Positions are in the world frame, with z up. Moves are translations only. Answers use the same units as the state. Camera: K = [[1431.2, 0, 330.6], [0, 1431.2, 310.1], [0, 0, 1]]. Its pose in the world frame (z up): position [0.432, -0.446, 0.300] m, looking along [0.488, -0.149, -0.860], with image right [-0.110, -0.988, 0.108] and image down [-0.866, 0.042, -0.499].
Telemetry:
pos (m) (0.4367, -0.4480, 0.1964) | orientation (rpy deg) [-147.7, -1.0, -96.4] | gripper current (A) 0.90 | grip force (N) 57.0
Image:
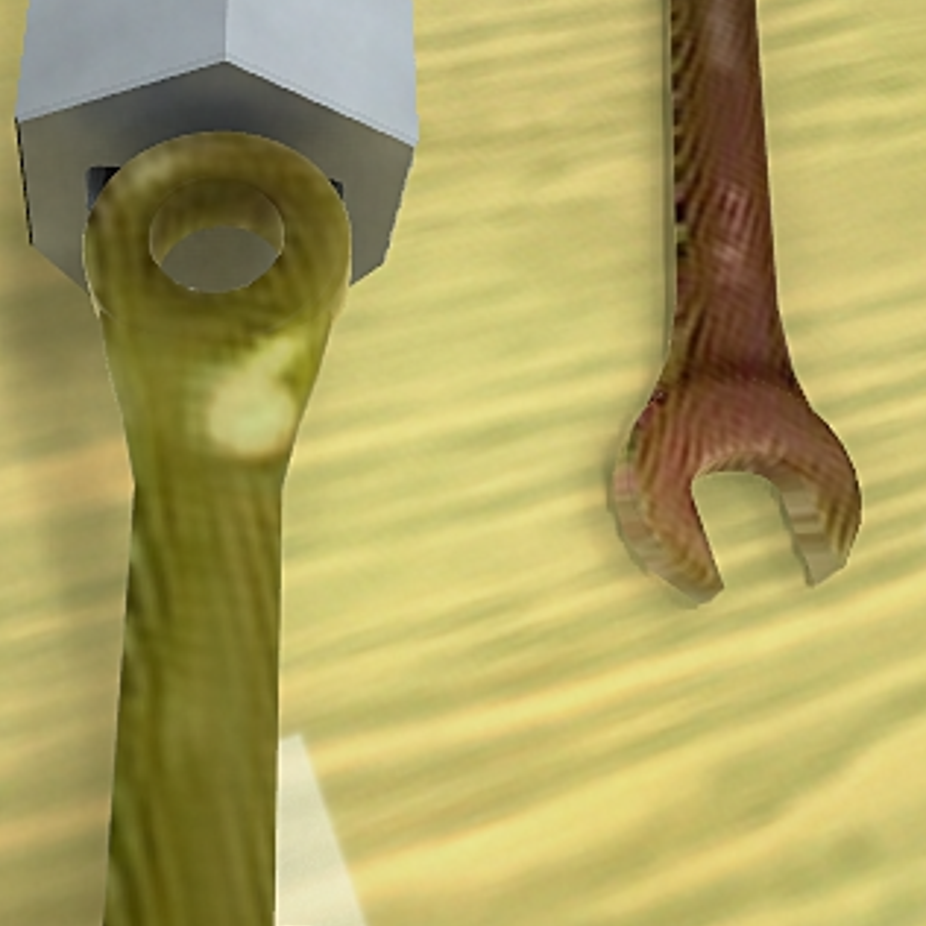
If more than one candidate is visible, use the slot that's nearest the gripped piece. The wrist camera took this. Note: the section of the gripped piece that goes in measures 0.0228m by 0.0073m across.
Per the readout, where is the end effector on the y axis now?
-0.4480

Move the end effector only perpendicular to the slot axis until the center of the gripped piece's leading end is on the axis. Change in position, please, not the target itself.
(0.0000, 0.0005, -0.0085)

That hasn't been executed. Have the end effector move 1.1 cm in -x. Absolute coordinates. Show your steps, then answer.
Now at (0.4367, -0.4480, 0.1964)
Move by (-0.0110, 0.0000, 0.0000)
x: 0.4367 - 0.0110 = 0.4257
y: -0.4480 + 0.0000 = -0.4480
z: 0.1964 + 0.0000 = 0.1964
=> (0.4257, -0.4480, 0.1964)
